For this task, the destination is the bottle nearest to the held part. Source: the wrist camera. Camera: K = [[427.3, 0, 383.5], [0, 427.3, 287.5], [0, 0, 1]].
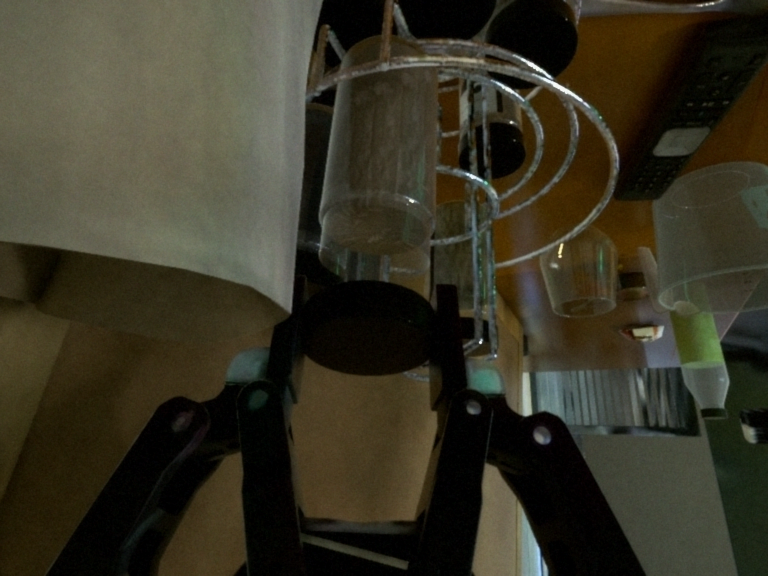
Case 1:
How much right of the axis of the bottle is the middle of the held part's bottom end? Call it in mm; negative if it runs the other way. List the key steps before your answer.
Leading end at [369, 317], bottle at [376, 233]
Gap along the axis ≈ 31.7 mm
Pushed straight on, it lands at [375, 237]
Its miss has a component of 0.9 px left
Scale that way ≈ 2.69 px/mm
Offset = 0.9 / 2.69 = 0.3 mm
So: -0.3
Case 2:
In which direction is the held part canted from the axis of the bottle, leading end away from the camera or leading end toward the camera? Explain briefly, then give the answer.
If it were straight, the held part would be seen about 72° from end-on
It's seen about 59° from end-on
Its back end leans 72 - 59 = 13° toward the camera, so its leading end points away from the camera
So: Away
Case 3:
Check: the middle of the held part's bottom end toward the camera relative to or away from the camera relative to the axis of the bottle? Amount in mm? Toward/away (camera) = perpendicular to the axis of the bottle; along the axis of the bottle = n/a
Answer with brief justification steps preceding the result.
Leading end at [369, 317], bottle at [376, 233]
Gap along the axis ≈ 31.7 mm
Pushed straight on, it lands at [375, 237]
Its miss has a component of 4.2 px away from the camera
Scale that way ≈ 1.32 px/mm
Offset = 4.2 / 1.32 = 3.2 mm
So: Away, 3.2 mm
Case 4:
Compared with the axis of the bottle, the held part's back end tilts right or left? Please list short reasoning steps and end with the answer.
Leading end at [369, 317]
10 mm back along its center line: [368, 343]
If it were straight, that would be at [367, 345]
The difference has a component of 0.9 px right
At about 2.98 px/mm, that's 0.9 / 2.98 = 0.3 mm
Its back end leans asin(0.3 / 10) = 2° that way, so its leading end points left
So: Right
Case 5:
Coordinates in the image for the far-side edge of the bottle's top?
[374, 255]
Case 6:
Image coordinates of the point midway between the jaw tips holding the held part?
[370, 292]
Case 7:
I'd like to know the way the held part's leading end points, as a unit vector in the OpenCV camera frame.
[0.02, -0.82, 0.57]
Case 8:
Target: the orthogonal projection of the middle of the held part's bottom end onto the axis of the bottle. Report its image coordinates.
[370, 314]
